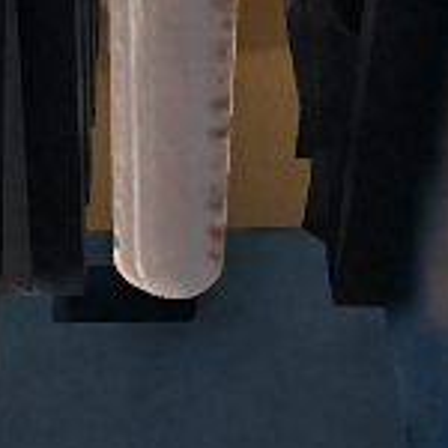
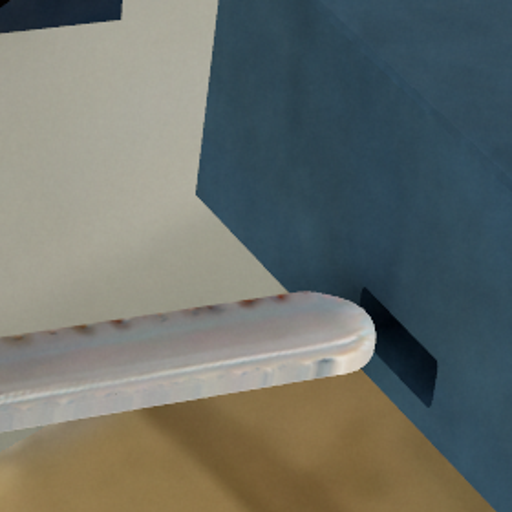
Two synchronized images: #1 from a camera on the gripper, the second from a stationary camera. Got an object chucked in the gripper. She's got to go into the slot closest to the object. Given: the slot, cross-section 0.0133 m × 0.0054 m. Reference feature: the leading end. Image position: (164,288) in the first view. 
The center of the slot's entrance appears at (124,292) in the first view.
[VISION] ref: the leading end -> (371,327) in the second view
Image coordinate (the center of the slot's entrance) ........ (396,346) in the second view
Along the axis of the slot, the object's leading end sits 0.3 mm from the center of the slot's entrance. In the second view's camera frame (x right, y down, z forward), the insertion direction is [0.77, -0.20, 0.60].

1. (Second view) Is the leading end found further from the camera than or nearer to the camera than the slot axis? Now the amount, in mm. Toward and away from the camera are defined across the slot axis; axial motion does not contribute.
further, 2.9 mm
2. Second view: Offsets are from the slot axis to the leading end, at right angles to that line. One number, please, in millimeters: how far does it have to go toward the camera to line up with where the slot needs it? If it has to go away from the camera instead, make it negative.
+2.9 mm
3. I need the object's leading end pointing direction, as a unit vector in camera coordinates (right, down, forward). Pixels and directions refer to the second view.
[0.84, -0.14, 0.52]
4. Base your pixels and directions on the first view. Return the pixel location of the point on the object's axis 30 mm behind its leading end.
(168,53)
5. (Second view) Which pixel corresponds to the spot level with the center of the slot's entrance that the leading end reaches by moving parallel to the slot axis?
(375,326)
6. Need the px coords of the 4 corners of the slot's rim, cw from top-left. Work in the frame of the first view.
(57,265), (197,263), (195,321), (50,323)
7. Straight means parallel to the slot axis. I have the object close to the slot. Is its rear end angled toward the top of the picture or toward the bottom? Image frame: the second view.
Top
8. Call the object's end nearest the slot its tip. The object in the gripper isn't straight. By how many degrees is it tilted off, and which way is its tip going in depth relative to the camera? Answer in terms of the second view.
6°, tip toward the camera
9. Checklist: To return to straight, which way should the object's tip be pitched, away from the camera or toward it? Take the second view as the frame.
The tip should be pitched 6° away from the camera.
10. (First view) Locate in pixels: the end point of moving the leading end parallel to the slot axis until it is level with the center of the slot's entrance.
(164,291)
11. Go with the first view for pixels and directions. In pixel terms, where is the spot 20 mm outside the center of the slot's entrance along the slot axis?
(93,145)
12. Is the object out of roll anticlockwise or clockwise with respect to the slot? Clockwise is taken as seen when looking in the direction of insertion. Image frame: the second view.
clockwise
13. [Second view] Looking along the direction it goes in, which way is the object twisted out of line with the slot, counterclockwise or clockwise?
It's twisted 8° clockwise out of line.
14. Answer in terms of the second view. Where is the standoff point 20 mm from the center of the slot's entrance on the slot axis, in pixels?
(202,395)
